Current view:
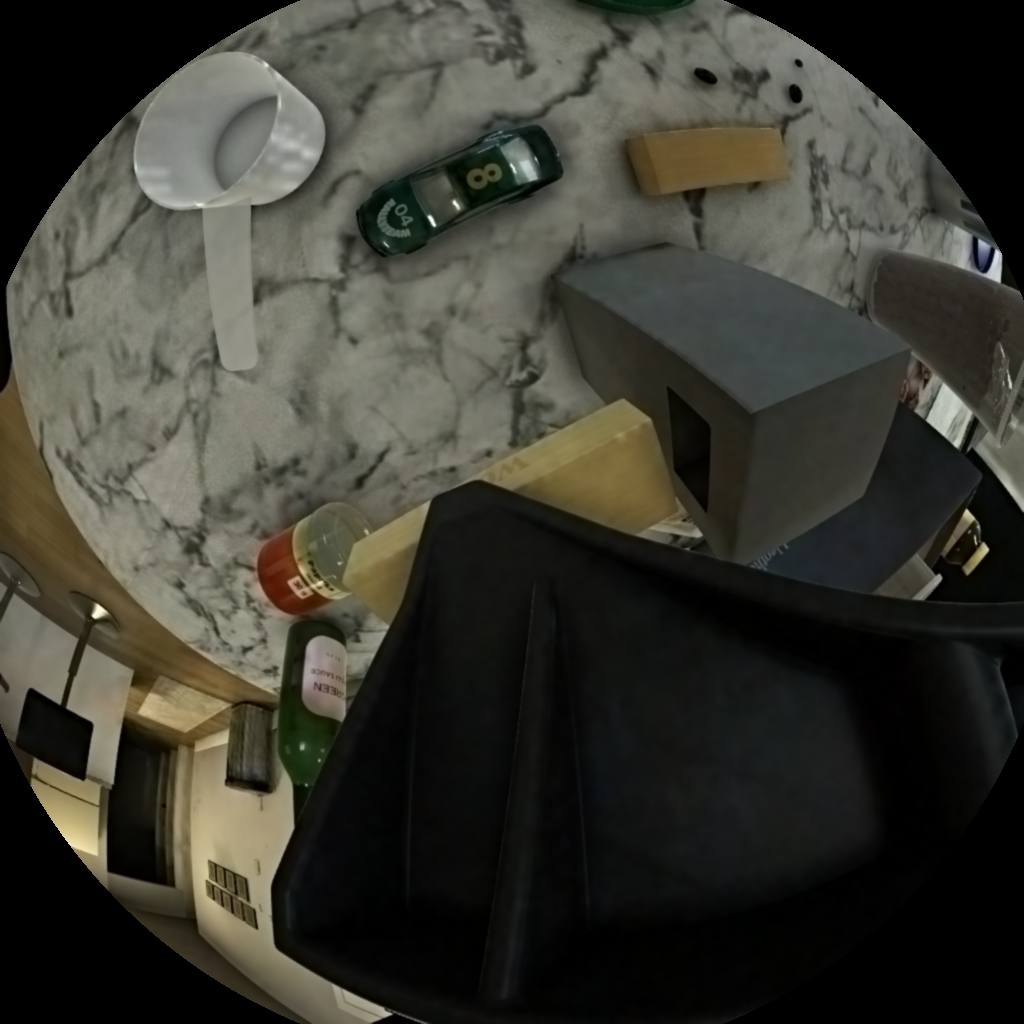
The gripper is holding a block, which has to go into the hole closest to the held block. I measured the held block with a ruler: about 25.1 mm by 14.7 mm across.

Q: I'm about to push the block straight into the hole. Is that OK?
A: Not yet. Tilt the block's tail end 5° toward the top of the picture and 3° toward the viewer, pivoting on its leading end. Roll it 13° clockwise, as seen from its tail end. Shift the block 3 mm toward the bottom of the picture and 4 mm away from the viewer. Then guide it straight in.
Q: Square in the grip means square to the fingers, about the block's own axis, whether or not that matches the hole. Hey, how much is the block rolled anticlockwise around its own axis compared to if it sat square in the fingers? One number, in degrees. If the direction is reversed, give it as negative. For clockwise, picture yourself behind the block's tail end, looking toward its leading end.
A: 12
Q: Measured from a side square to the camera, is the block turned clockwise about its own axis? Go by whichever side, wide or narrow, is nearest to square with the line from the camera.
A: Yes
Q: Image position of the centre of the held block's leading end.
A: (653, 454)
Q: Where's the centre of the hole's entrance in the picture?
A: (689, 451)
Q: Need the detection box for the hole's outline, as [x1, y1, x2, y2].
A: [666, 384, 710, 514]
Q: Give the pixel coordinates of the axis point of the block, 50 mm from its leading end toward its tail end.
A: (458, 554)
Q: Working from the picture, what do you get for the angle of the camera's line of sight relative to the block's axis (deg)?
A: 76°
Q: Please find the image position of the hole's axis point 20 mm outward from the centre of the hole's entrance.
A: (615, 482)
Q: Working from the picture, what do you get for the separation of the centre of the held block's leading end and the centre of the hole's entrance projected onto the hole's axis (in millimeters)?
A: 10 mm
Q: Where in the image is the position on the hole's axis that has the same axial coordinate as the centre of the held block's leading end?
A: (653, 466)
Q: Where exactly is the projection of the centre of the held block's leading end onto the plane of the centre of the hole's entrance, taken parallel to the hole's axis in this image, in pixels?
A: (690, 439)
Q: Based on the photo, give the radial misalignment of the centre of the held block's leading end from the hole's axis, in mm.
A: 5 mm
